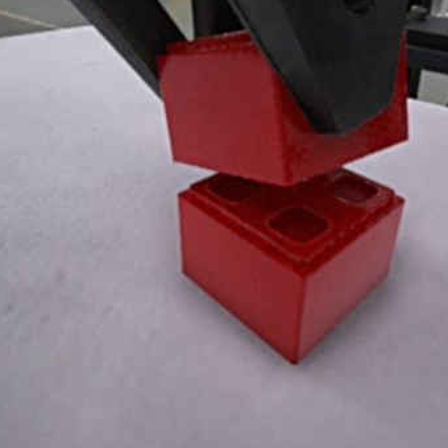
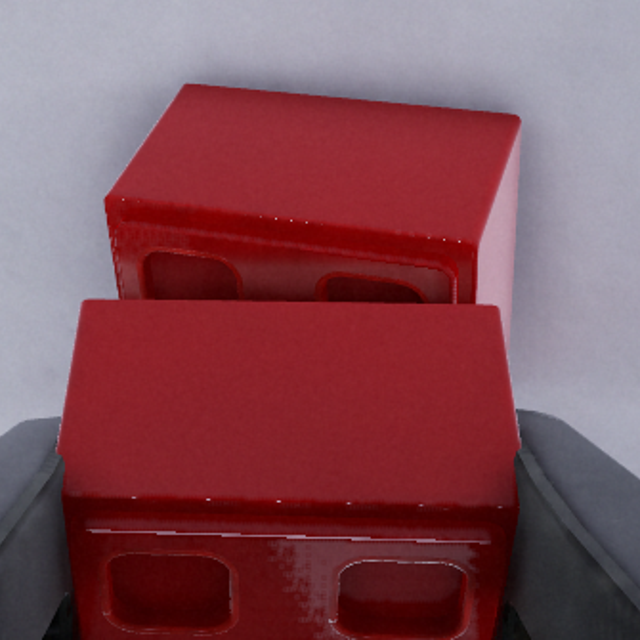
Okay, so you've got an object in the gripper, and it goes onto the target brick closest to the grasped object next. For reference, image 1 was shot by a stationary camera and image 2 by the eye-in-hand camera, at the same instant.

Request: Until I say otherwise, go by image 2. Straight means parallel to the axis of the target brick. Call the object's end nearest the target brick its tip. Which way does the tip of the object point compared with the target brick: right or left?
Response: Left
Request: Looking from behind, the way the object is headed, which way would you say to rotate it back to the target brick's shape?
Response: Counterclockwise.
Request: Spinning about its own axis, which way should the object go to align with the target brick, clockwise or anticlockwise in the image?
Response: It should go anticlockwise.
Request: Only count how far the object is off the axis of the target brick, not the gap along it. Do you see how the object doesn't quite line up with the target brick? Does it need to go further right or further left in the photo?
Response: It needs to go further left.
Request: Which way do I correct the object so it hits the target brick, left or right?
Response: left
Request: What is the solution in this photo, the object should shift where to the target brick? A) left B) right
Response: A
